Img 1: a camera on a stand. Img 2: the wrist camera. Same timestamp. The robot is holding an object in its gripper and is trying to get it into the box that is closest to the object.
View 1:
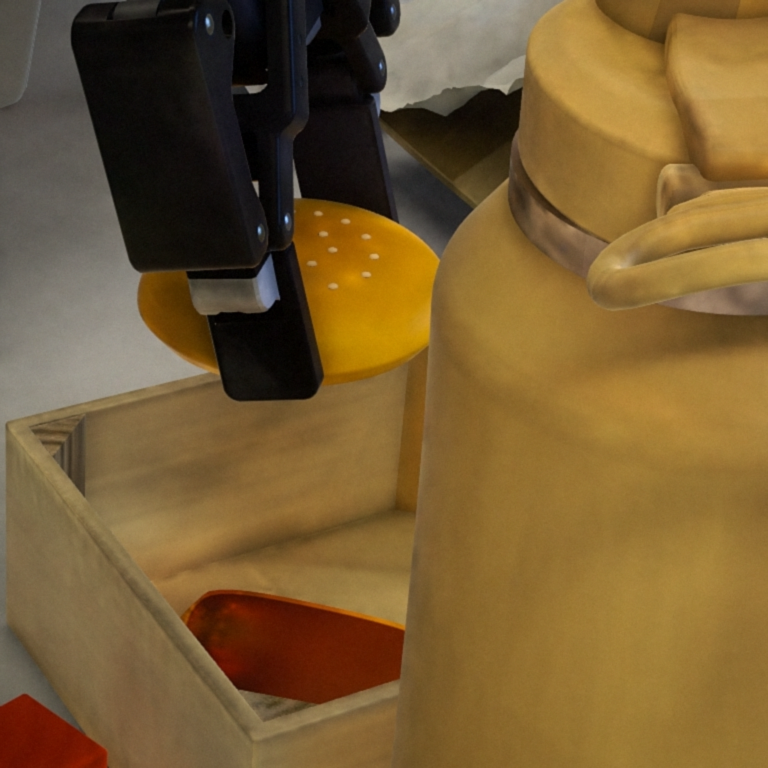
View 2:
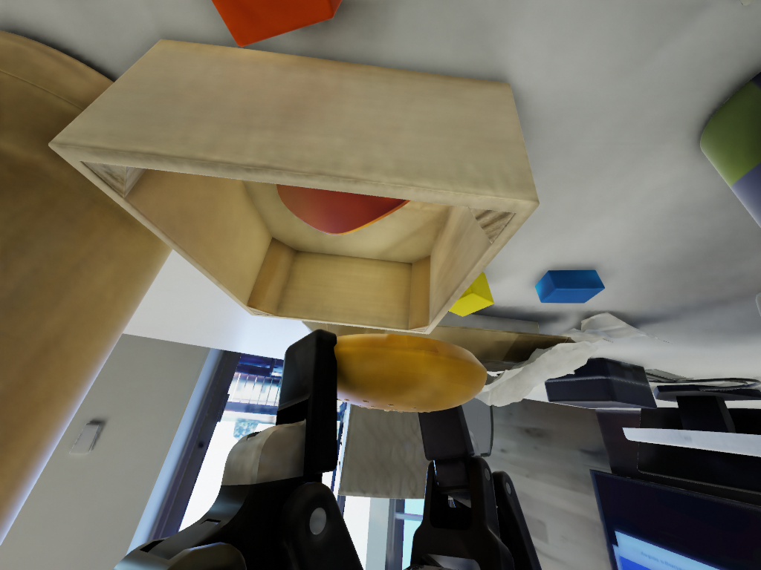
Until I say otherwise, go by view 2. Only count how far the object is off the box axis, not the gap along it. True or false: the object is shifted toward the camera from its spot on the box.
True
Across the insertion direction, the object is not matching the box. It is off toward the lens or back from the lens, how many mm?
Toward the lens, 6 mm.
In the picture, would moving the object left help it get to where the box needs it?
Yes
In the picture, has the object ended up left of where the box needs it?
No
